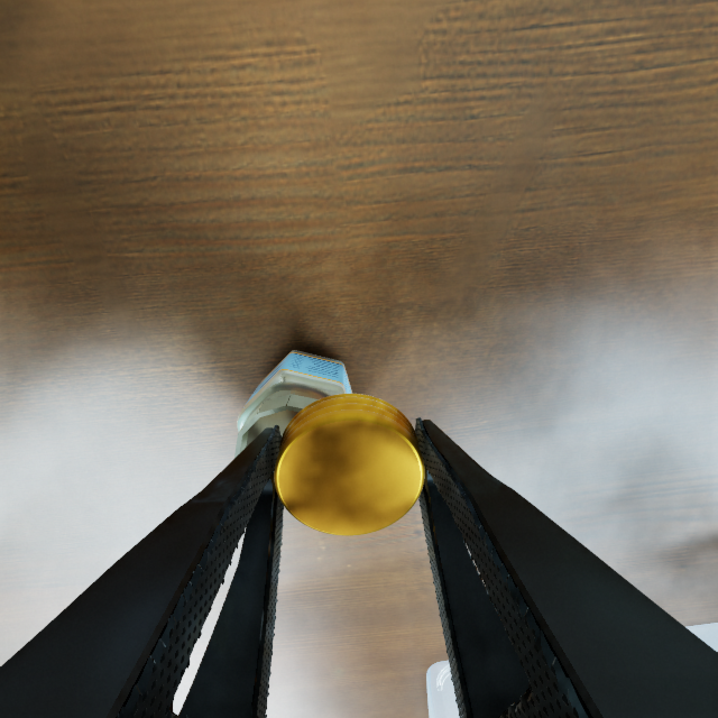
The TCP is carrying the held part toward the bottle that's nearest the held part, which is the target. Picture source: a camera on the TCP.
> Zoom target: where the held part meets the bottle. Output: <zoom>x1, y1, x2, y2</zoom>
<zoom>110, 270, 540, 700</zoom>
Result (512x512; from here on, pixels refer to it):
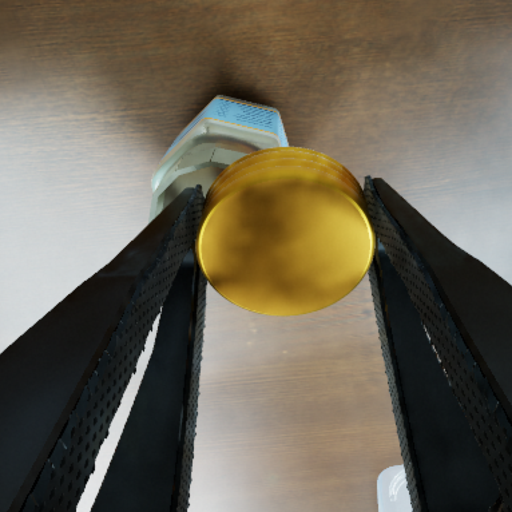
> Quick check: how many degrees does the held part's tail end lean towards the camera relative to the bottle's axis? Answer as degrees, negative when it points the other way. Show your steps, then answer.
If it were straight, the held part would be seen about 35° from end-on
It's seen about 37° from end-on
Its tail end leans 37 - 35 = 2° away from the camera, so its leading end points towards the camera
Answer: -2
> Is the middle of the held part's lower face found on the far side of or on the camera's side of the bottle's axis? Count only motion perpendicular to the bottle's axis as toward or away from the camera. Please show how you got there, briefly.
Leading end at (285, 219), bottle at (216, 222)
Gap along the axis ≈ 4.3 mm
Pushed straight on, it lands at (285, 209)
Its miss has a component of 20.5 px towards the camera
Scale that way ≈ 3.31 px/mm
Offset = 20.5 / 3.31 = 6.2 mm
Answer: camera's side
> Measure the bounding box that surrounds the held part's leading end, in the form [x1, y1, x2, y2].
[202, 145, 367, 282]
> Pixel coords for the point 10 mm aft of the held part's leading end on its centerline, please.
(286, 247)
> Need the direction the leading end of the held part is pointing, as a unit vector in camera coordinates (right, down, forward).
[-0.04, -0.35, 0.93]
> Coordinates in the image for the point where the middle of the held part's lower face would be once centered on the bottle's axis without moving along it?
(213, 232)
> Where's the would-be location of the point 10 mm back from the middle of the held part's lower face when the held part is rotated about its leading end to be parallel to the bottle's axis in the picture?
(286, 245)
